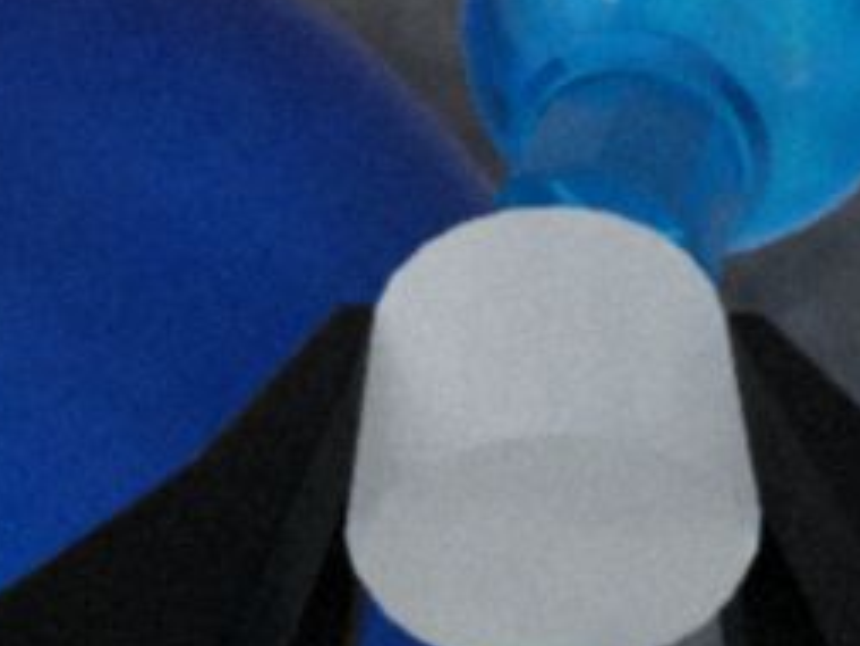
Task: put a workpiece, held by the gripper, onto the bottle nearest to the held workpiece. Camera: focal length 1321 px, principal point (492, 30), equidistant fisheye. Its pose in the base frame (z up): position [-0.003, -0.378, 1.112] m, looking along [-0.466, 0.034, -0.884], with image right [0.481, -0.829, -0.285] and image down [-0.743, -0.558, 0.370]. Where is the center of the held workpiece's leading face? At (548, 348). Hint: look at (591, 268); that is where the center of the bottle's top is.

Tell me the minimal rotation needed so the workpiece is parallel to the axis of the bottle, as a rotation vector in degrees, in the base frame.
[-16, -3, 0]

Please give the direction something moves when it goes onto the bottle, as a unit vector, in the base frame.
[0.00, 0.00, -1.00]

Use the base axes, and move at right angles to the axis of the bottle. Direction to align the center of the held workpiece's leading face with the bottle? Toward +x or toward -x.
-x

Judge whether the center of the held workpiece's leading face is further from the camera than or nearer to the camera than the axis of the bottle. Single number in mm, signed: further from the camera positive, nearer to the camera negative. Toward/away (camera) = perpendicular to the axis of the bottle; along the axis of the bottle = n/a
-4.8

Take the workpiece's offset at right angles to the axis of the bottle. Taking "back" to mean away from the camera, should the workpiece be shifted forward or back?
back

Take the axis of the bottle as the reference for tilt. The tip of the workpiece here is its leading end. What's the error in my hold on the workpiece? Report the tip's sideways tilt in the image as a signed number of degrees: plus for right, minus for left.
-17°

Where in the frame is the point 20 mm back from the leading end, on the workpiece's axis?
(553, 525)

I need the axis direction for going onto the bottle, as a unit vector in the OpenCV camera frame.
[0.29, -0.37, 0.88]

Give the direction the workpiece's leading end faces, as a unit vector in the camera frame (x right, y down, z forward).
[0.02, -0.48, 0.88]

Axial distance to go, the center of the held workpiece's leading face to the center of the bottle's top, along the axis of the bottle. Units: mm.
20.8 mm

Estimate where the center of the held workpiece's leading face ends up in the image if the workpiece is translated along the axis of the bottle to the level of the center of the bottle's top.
(601, 229)
